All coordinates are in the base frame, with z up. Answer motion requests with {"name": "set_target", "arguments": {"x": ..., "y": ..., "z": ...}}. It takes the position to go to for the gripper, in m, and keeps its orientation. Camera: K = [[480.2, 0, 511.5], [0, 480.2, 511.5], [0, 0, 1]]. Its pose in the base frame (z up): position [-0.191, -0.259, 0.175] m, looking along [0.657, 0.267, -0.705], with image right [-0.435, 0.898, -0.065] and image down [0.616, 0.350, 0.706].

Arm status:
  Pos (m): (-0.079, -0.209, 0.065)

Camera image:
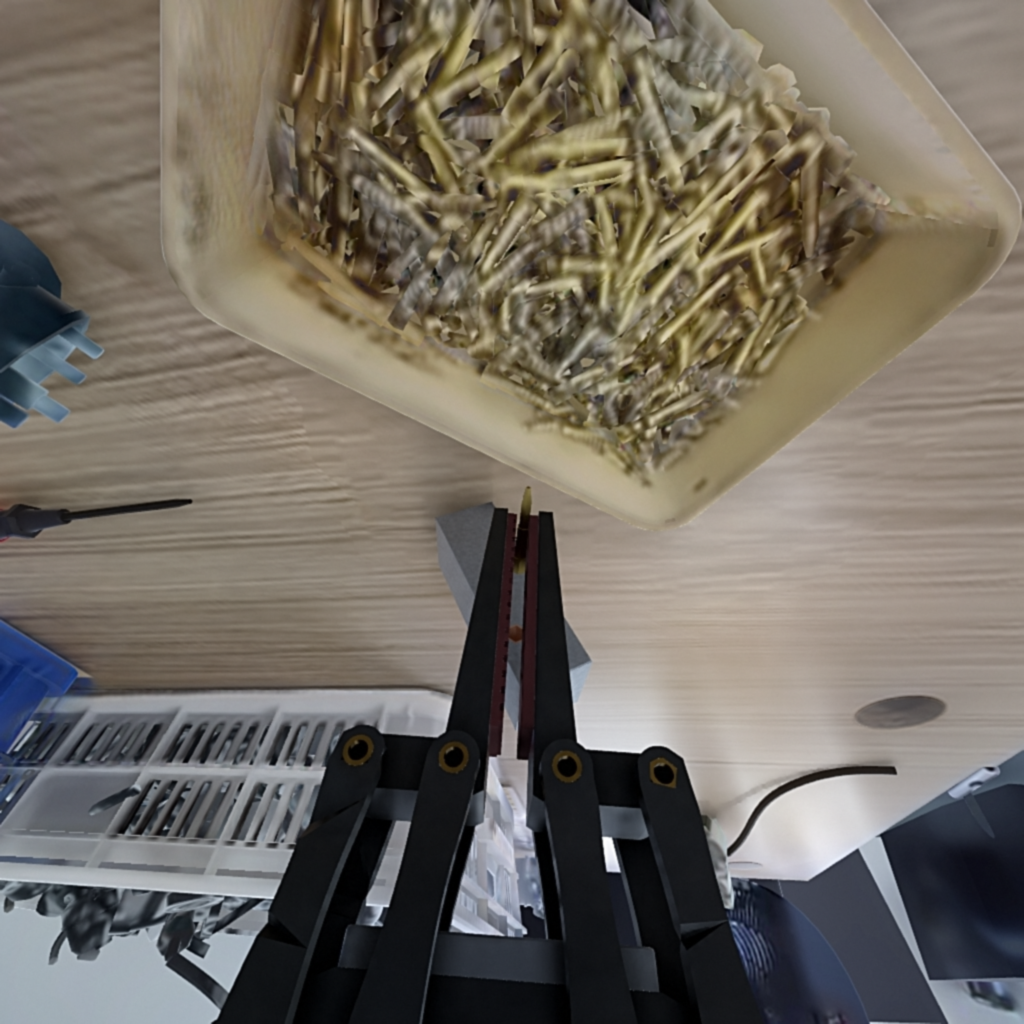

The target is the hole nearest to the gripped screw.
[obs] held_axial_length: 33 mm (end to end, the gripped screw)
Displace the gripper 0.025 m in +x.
{"name": "set_target", "arguments": {"x": -0.054, "y": -0.209, "z": 0.065}}
